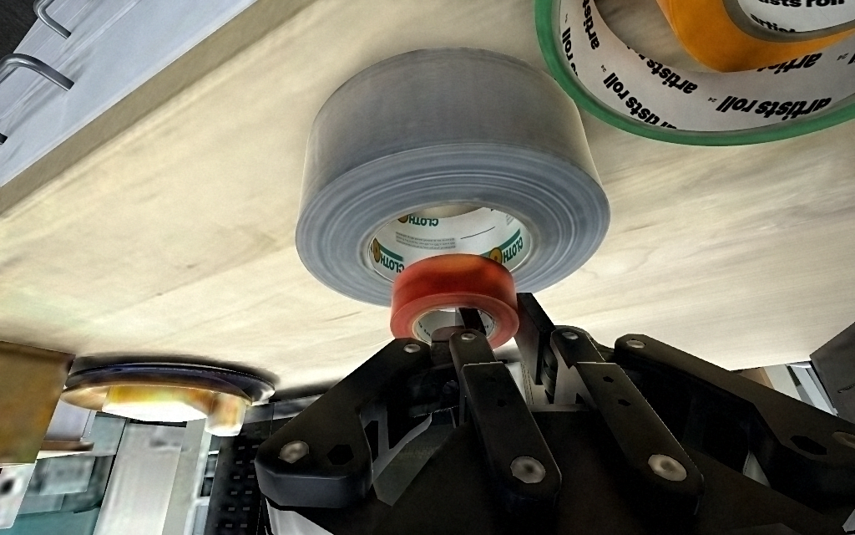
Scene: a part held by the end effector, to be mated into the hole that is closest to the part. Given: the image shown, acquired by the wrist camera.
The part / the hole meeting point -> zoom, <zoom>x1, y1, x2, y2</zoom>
<zoom>310, 110, 620, 420</zoom>
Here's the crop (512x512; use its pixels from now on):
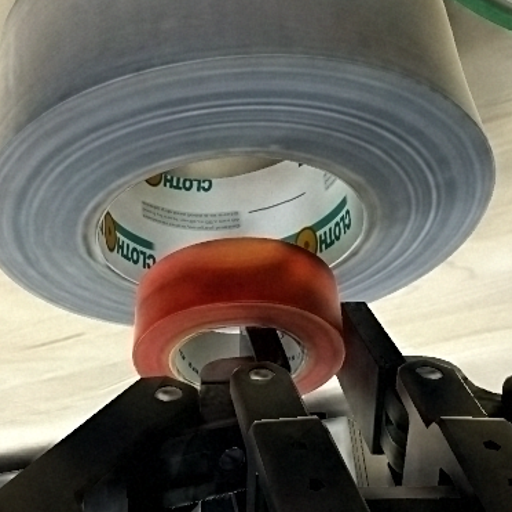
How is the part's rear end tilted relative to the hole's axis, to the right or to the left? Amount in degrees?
left, 1 degree
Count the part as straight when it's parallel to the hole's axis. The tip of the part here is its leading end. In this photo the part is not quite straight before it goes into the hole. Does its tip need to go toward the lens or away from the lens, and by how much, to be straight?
Toward the lens, 10°
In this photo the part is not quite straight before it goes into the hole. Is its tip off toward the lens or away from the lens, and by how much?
Away from the lens, 10°
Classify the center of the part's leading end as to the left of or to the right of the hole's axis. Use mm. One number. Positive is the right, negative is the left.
0.3
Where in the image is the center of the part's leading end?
(236, 300)
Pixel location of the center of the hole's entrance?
(230, 239)
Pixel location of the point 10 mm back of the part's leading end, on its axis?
(238, 332)
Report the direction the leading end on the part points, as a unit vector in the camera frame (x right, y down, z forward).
[-0.01, -0.78, 0.62]
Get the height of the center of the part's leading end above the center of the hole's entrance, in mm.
18.5 mm
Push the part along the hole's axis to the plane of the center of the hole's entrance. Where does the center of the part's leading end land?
(231, 240)
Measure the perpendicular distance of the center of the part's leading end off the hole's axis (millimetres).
0.9 mm
